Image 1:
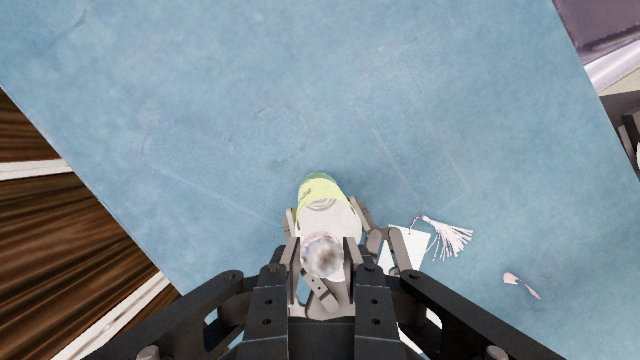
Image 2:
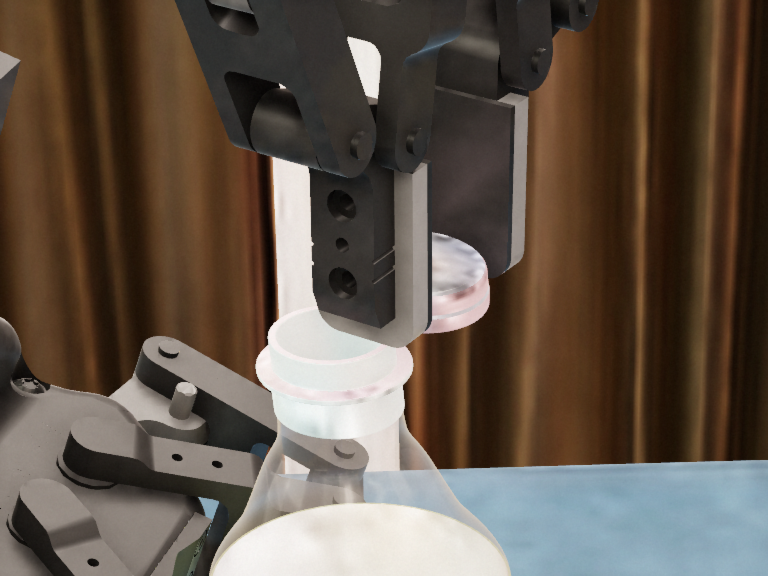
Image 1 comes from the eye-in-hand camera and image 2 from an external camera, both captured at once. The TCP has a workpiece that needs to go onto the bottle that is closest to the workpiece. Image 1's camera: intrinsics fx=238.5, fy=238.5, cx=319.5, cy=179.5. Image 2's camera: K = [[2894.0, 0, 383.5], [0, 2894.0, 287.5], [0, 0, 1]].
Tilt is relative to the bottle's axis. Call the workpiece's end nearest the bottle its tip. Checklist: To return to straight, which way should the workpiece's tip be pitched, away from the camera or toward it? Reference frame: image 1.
The tip should be pitched 5° toward the camera.

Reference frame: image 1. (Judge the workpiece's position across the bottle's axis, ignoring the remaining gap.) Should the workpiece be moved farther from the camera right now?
Yes

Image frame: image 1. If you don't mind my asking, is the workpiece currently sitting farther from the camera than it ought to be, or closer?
closer

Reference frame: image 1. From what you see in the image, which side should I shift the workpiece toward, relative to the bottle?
The right

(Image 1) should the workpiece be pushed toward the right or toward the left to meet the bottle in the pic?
toward the right

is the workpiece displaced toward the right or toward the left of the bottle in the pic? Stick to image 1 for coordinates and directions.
toward the left
